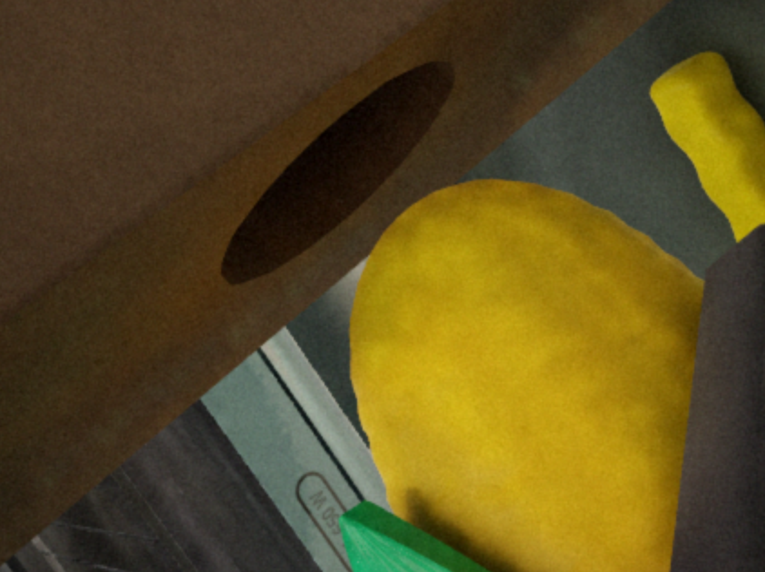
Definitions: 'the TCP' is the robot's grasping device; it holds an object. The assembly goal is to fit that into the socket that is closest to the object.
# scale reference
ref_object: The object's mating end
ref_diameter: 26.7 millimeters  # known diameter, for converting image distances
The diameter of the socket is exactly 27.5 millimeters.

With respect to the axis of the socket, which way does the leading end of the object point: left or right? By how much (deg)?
right, 8°
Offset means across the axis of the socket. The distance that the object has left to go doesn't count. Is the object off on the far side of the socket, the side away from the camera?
Yes
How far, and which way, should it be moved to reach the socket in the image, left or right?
2 mm left
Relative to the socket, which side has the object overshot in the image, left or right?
Right
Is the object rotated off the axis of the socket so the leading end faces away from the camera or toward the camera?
away
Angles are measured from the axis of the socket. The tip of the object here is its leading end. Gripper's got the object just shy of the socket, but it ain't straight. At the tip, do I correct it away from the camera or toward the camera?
Toward
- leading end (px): (415,212)
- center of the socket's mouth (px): (344,174)
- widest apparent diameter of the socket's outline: 312 px
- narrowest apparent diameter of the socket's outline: 79 px
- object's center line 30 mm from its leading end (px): (618,489)
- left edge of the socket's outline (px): (229,284)
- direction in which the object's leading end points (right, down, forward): [-0.59, -0.75, 0.30]
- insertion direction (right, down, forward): [-0.71, -0.70, 0.13]
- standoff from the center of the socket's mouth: 6 mm
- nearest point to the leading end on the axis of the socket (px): (394,225)
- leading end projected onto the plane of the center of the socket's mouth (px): (366,163)
